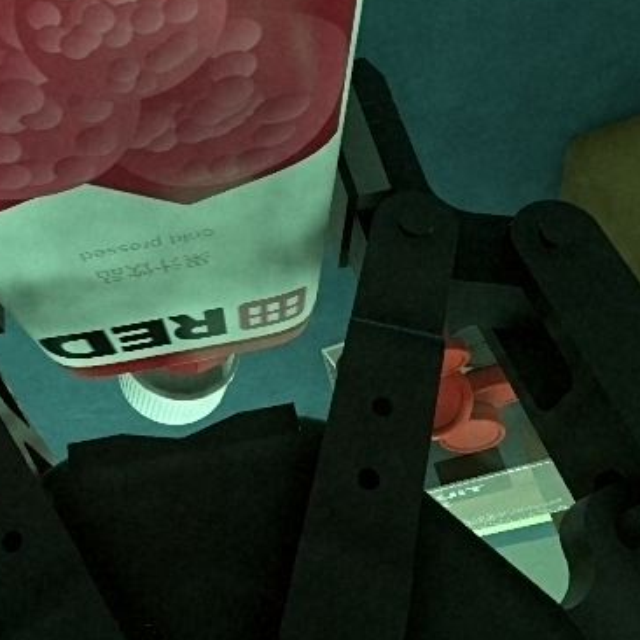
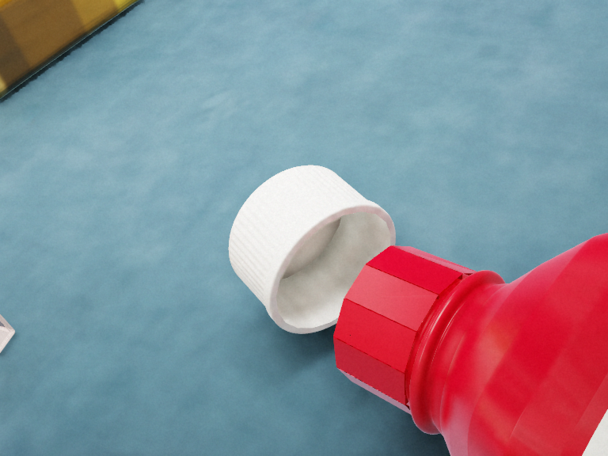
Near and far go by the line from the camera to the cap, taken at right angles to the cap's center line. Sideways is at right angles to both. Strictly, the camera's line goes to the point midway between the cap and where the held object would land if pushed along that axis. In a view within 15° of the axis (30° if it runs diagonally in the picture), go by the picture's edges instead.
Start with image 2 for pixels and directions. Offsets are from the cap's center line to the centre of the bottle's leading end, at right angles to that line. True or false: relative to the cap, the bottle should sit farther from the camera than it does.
True
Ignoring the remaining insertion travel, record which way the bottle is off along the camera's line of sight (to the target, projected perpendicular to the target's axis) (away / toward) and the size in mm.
Toward, 2 mm
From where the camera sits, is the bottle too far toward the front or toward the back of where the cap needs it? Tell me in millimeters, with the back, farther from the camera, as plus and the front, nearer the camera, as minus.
-2 mm
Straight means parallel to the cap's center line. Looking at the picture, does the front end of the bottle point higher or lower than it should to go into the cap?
lower
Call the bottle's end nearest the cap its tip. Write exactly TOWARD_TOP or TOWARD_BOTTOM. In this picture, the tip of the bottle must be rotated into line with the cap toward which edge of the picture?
TOWARD_TOP
